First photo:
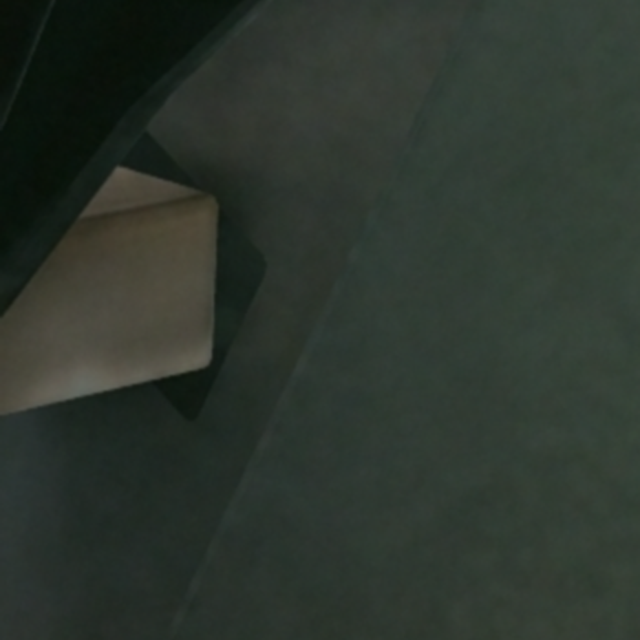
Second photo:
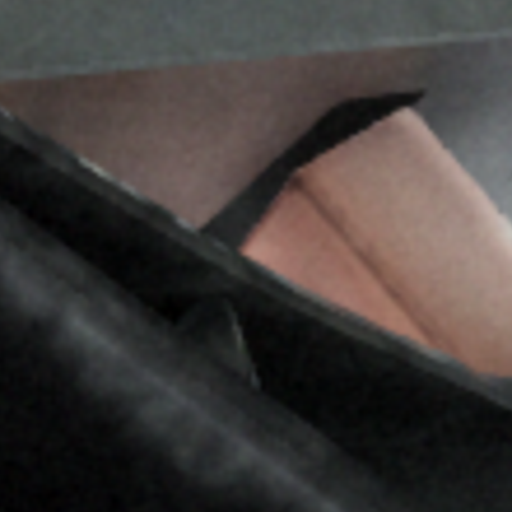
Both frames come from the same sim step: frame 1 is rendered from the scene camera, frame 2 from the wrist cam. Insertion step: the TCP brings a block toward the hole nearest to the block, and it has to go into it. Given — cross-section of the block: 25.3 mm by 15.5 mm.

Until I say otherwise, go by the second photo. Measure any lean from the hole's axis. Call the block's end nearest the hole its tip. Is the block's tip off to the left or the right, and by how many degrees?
The left, 5°

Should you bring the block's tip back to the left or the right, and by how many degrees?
The right, 5°

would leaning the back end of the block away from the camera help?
no

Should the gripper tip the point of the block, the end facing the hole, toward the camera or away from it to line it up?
Away from it
